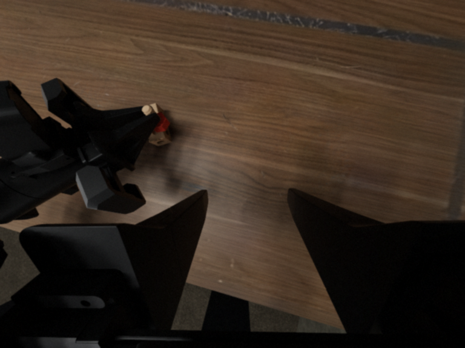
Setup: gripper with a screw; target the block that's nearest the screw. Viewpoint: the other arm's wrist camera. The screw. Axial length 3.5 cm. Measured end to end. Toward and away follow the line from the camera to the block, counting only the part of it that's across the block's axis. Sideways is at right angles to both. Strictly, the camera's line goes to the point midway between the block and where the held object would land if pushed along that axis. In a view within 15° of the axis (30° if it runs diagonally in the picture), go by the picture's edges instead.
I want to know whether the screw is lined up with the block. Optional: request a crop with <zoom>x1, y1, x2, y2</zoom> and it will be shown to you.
<zoom>130, 80, 230, 180</zoom>
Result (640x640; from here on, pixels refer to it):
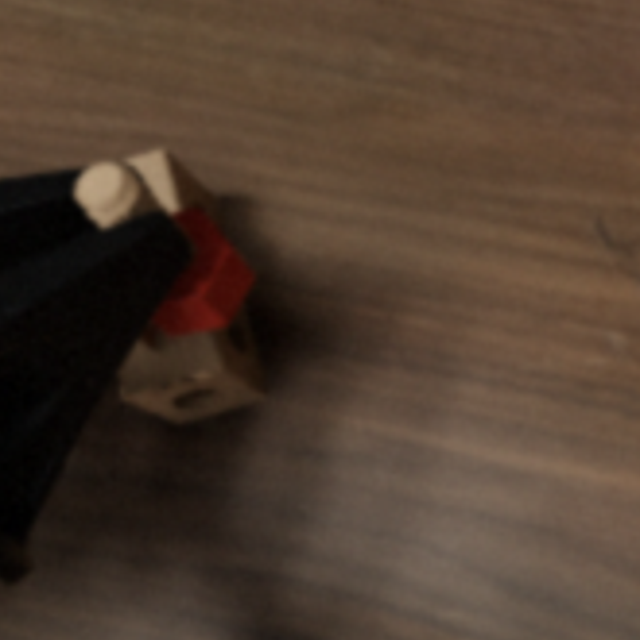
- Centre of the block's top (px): [142, 272]
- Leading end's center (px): [200, 289]
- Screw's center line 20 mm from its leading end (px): [148, 233]
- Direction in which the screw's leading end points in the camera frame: [0.11, 0.29, 0.95]
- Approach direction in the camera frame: [0.05, 0.05, 1.00]
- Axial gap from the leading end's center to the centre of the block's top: 15 mm
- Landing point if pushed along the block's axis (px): [232, 311]
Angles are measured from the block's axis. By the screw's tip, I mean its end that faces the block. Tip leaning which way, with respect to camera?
Toward the camera.
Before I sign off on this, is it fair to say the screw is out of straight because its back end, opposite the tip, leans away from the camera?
Yes
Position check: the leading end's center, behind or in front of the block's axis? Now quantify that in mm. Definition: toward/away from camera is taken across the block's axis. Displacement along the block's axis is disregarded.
25 mm in front
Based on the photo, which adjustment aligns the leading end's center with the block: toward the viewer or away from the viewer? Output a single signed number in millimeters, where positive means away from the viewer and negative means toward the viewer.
25
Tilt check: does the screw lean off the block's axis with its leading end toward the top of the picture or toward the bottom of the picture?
Down
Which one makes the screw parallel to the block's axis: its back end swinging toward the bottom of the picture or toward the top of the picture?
Down
